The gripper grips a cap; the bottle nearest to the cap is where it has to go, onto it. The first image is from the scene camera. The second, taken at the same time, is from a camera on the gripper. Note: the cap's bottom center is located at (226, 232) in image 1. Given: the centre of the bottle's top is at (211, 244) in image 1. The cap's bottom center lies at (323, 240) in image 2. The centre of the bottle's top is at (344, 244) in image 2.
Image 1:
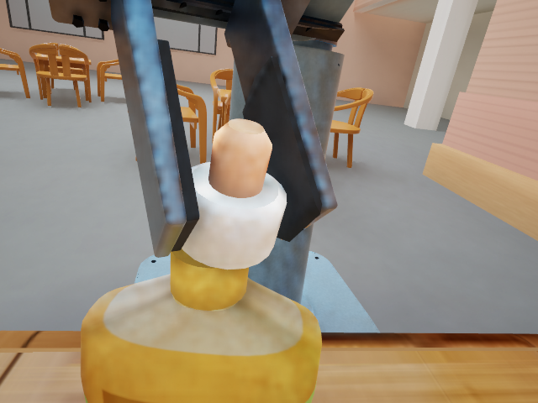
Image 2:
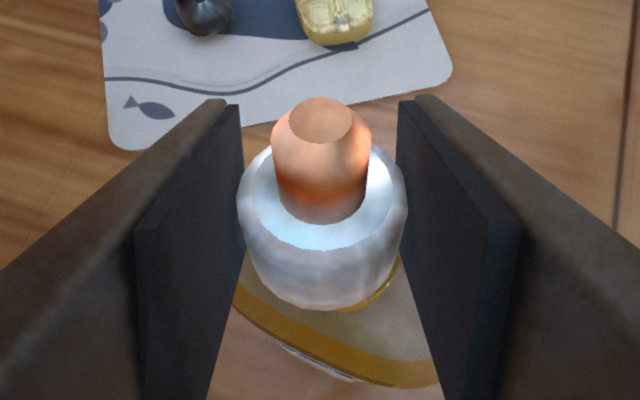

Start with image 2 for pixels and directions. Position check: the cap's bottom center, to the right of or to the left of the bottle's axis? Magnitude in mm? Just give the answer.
4.6 mm left
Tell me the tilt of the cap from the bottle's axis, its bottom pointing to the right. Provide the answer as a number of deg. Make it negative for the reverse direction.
+0.7
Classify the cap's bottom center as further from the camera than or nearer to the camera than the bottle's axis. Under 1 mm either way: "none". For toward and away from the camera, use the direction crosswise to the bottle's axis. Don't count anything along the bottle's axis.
none
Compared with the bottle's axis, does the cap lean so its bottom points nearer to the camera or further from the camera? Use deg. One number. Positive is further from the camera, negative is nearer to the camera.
-12.7
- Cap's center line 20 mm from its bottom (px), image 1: (236, 179)
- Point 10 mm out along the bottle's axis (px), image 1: (213, 216)
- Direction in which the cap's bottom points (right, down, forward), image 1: [-0.21, 0.81, 0.55]
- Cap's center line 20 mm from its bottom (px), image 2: (321, 184)
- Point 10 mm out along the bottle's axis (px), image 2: (346, 230)
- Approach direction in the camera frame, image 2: [0.02, 0.36, 0.93]
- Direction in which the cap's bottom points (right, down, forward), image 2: [0.02, 0.56, 0.83]
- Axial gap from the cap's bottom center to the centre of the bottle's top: 3.8 mm
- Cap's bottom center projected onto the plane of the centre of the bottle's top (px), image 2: (323, 244)
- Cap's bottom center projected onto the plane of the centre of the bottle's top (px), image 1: (225, 243)
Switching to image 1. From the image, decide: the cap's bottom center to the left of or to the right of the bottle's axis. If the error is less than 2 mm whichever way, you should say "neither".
Right
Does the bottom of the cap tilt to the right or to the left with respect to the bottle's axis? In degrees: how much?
4.1° left
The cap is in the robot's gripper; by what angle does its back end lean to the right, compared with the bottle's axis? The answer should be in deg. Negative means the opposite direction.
+4.1
